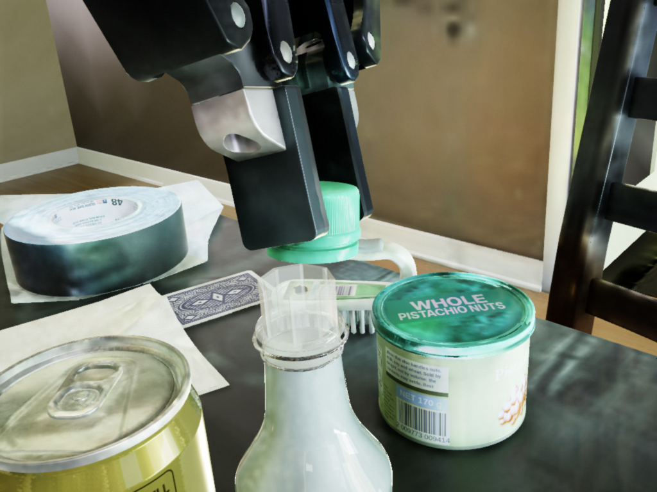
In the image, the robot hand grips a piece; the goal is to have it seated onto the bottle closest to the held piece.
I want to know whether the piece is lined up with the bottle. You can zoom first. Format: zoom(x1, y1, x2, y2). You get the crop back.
zoom(230, 170, 450, 390)
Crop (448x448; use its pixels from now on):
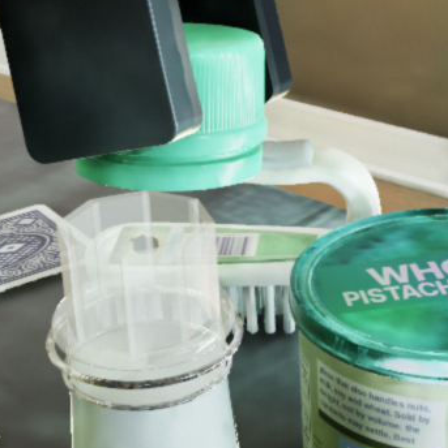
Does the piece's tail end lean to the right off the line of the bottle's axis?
yes
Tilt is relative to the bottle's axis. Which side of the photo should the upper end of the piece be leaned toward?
The left.
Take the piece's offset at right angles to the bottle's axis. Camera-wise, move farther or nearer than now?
Nearer
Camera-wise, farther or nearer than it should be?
Farther
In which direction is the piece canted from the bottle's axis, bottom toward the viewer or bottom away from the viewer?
toward
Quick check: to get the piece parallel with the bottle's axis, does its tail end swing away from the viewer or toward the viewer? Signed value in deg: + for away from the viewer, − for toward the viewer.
-9.0
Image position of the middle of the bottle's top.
[134, 222]
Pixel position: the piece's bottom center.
[168, 168]
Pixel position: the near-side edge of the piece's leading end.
[173, 192]
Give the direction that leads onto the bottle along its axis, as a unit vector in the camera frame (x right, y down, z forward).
[0.06, 0.92, 0.38]
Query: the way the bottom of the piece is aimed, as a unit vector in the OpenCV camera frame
[0.00, 0.97, 0.23]
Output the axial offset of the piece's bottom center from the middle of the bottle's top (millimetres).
4.9 mm
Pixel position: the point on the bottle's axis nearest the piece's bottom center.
[131, 188]
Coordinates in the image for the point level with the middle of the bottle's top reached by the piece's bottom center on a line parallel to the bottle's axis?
[171, 201]
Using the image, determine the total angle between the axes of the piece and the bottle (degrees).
9.9 deg
